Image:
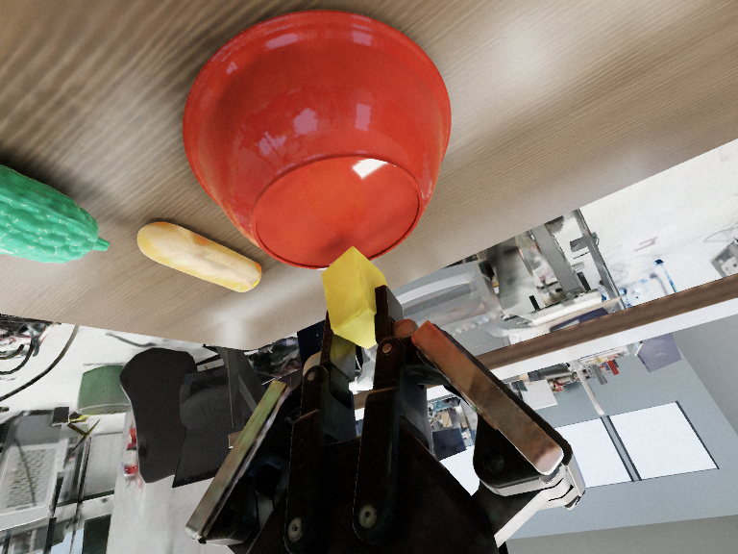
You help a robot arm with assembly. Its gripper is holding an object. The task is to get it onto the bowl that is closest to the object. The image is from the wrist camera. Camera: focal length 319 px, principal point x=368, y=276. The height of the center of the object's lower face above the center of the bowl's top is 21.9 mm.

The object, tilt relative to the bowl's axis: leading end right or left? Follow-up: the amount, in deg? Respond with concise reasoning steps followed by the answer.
Leading end at x=353, y=273
30 mm back along its center line: x=364, y=319
If it were straight, that would be at x=364, y=320
The difference has a component of 0.6 px right
At about 1.83 px/mm, that's 0.6 / 1.83 = 0.3 mm
Its tail end leans asin(0.3 / 30) = 1° that way, so its leading end points left
=> left, 1°
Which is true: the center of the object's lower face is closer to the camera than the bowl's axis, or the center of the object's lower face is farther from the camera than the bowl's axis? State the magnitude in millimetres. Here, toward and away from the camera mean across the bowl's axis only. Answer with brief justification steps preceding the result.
Leading end at x=353, y=273, bowl at x=340, y=223
Gap along the axis ≈ 21.9 mm
Pushed straight on, it lands at x=347, y=243
Its miss has a component of 20.9 px farther from the camera
Scale that way ≈ 0.99 px/mm
Offset = 20.9 / 0.99 = 21.1 mm
=> farther, 21.1 mm
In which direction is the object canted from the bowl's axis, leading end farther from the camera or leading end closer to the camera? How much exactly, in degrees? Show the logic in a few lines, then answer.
If it were straight, the object would be seen about 62° from end-on
It's seen about 58° from end-on
Its tail end leans 62 - 58 = 4° closer to the camera, so its leading end points farther from the camera
=> farther, 4°
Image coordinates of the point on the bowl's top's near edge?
x=326, y=161
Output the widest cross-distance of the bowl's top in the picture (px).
164 px
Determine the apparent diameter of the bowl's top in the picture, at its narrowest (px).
104 px
